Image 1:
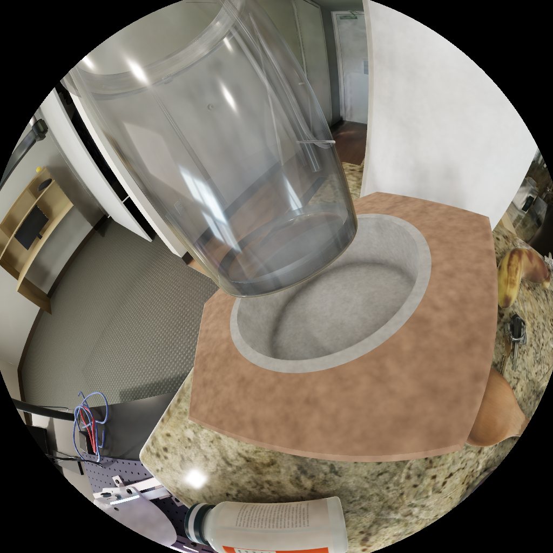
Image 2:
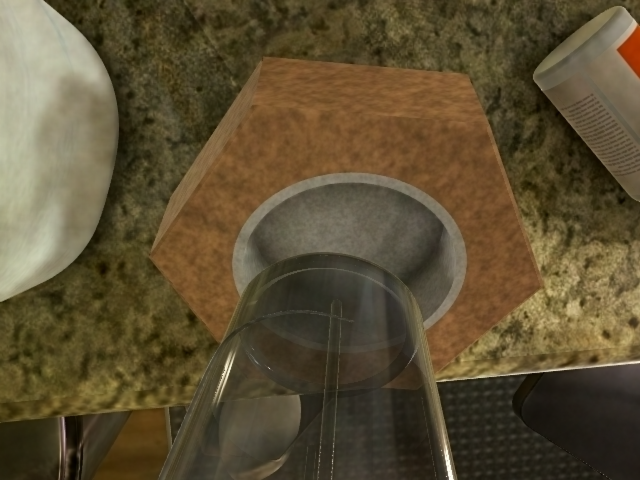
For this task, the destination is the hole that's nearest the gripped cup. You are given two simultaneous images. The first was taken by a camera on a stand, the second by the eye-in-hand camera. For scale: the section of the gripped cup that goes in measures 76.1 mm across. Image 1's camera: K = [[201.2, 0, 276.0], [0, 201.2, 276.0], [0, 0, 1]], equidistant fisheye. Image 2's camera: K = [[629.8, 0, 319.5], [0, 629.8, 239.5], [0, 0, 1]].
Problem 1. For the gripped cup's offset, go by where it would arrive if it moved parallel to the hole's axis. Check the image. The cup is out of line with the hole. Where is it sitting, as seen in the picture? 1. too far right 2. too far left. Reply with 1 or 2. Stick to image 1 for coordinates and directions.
2
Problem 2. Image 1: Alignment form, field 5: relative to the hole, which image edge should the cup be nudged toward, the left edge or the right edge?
Right edge
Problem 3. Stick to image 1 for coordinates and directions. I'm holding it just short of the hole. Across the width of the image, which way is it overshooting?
To the left.
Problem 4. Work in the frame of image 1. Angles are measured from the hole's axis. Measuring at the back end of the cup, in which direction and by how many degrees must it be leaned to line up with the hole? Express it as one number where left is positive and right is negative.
+4.4°
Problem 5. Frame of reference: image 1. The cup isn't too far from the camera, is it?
Yes, it is.
